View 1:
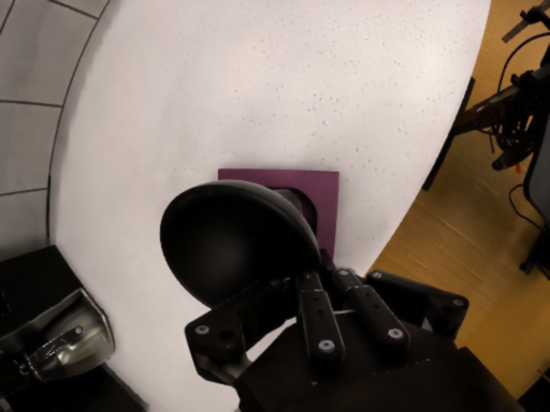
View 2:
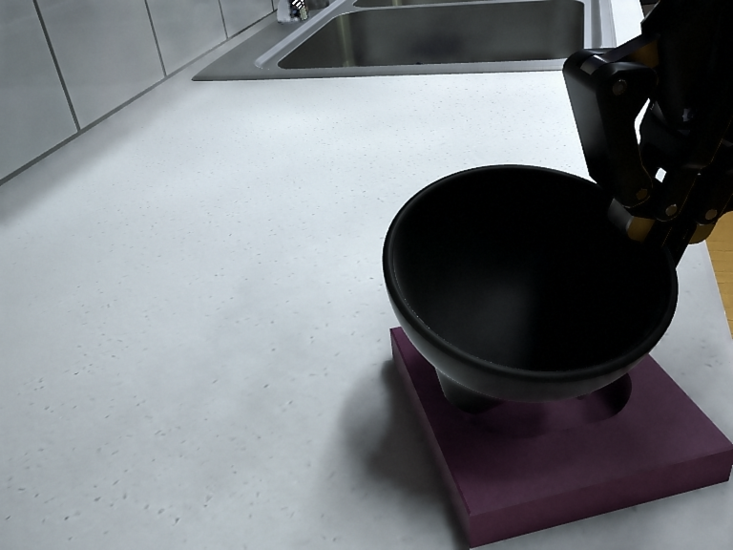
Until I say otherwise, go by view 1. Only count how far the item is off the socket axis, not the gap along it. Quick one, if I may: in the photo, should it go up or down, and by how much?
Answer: Down, 9 mm
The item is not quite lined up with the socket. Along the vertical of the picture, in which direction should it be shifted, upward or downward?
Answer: Downward
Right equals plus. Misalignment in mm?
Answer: -8 mm
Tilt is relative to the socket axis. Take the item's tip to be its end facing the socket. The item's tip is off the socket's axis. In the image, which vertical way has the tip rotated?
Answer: Up
